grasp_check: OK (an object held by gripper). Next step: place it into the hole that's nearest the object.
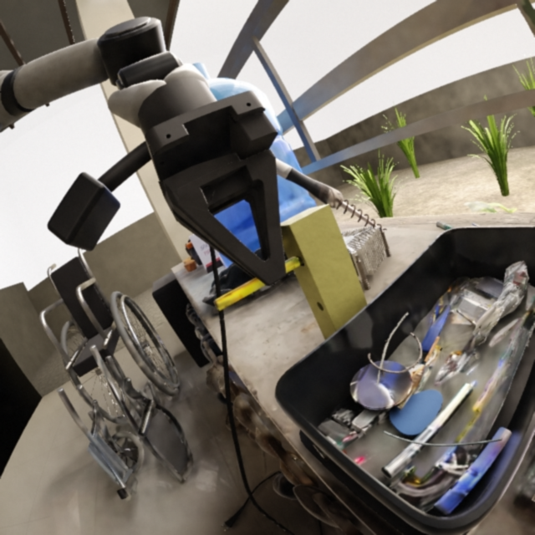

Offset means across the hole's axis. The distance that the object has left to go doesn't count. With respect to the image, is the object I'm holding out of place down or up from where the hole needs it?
up
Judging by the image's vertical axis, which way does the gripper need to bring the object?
Down
